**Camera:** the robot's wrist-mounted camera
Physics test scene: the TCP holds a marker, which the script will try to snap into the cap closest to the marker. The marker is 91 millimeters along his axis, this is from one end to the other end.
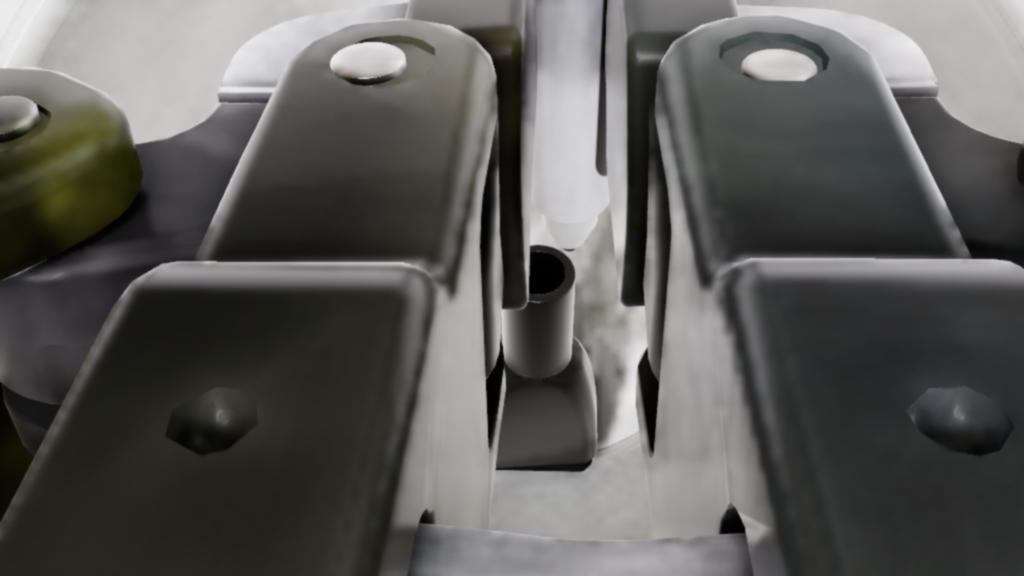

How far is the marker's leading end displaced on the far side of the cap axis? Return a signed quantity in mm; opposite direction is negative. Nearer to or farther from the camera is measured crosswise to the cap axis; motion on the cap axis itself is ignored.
-3.0

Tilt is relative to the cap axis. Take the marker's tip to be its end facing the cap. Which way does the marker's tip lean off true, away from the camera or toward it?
Away

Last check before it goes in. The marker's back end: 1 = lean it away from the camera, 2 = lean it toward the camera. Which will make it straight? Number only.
1
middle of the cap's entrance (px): (538, 272)
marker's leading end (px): (569, 250)
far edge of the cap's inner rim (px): (538, 251)
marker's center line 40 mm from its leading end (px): (572, 58)
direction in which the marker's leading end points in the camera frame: [0.03, 0.44, 0.90]
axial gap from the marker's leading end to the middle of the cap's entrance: 8.4 mm
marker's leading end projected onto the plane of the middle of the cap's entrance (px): (567, 290)
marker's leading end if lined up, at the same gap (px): (538, 231)
